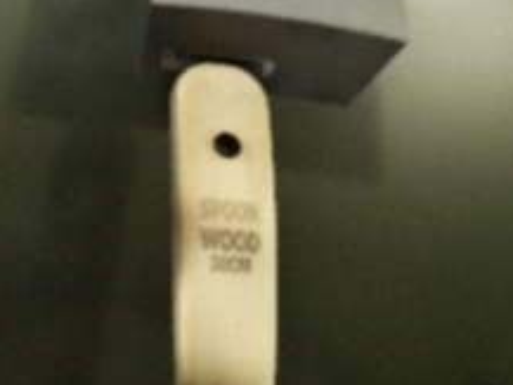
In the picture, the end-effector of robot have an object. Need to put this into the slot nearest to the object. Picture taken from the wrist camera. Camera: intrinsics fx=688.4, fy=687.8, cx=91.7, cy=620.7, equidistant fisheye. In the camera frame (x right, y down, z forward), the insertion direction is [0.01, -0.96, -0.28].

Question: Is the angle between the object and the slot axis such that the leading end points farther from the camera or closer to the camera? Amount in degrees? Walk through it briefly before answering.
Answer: If it were straight, the object would be seen about 60° from end-on
It's seen about 64° from end-on
Its rear end leans 64 - 60 = 4° farther from the camera, so its leading end points closer to the camera
Answer: Closer, 4°

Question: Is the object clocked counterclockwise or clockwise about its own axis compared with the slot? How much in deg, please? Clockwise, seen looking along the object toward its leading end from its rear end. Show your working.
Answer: Across its leading end, its midline runs from (189,64) to (243,72)
Matched to the slot, that would run from (188,66) to (244,70)
So it's rolled about 8° clockwise
Answer: Clockwise, 8°

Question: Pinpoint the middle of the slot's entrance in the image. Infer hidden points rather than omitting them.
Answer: (217,64)

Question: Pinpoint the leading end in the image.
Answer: (216,68)

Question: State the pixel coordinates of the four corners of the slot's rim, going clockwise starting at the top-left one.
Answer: (169,51), (271,62), (263,77), (165,68)

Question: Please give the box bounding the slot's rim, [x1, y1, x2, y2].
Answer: [165, 51, 271, 77]

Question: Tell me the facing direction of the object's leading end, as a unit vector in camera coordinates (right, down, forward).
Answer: [-0.02, -0.94, -0.34]

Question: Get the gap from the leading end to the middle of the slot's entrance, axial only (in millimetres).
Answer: 1.2 mm

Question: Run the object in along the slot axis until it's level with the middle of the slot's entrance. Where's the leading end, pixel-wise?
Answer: (216,64)
